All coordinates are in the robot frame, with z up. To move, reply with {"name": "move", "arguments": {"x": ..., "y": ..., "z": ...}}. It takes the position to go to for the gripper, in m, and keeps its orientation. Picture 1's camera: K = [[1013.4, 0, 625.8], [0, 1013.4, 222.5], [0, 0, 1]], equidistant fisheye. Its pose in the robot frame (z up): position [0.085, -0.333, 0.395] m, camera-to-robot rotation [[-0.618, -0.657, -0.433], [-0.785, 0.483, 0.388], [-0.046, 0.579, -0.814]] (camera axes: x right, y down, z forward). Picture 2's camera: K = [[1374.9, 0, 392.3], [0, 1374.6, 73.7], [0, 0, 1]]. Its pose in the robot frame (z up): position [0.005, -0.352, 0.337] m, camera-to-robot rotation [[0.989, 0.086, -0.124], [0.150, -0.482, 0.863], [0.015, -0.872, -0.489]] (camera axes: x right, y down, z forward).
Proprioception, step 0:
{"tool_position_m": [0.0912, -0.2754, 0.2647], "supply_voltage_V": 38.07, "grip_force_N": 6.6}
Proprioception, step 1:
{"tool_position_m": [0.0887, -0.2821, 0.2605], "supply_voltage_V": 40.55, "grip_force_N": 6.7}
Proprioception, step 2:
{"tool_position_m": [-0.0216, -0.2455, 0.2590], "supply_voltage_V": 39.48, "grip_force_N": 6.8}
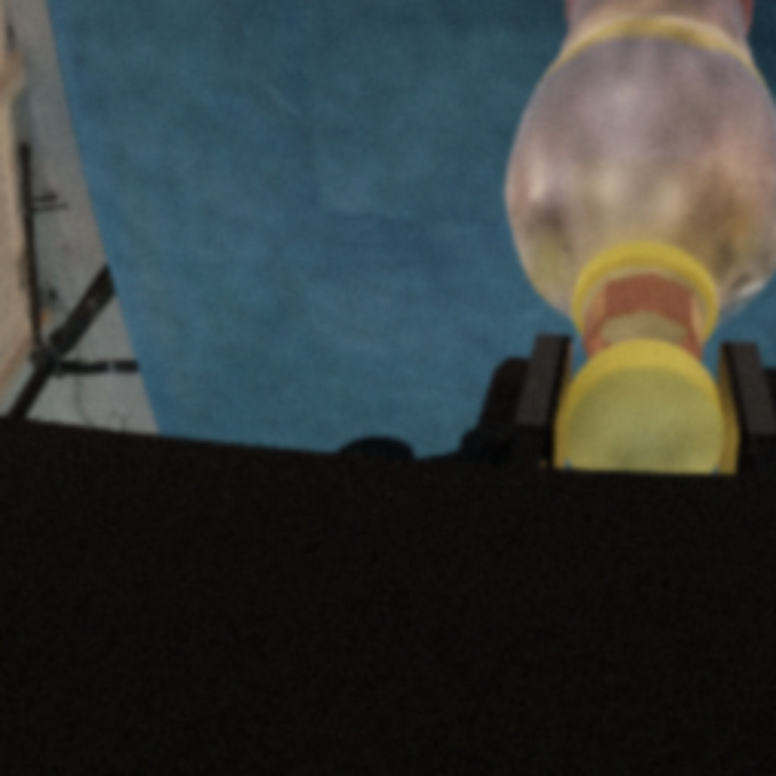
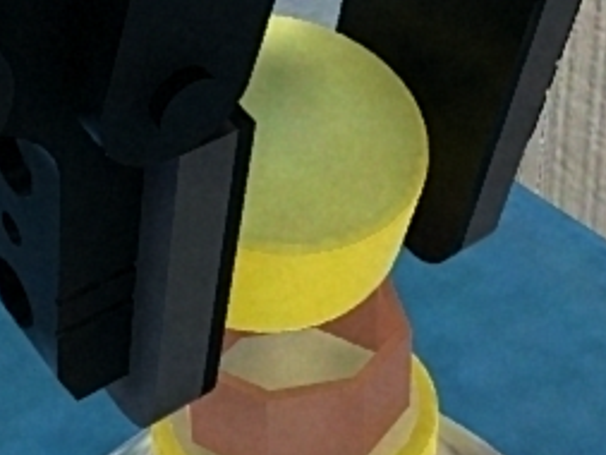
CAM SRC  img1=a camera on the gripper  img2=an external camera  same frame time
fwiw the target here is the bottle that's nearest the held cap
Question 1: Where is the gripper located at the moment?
[-0.0216, -0.2455, 0.2590]

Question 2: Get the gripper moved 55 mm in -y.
{"name": "move", "arguments": {"x": -0.0216, "y": -0.3005, "z": 0.2590}}

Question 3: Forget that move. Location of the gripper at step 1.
[0.0887, -0.2821, 0.2605]

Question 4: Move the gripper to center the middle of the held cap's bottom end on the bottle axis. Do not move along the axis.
{"name": "move", "arguments": {"x": -0.0175, "y": -0.2482, "z": 0.2590}}
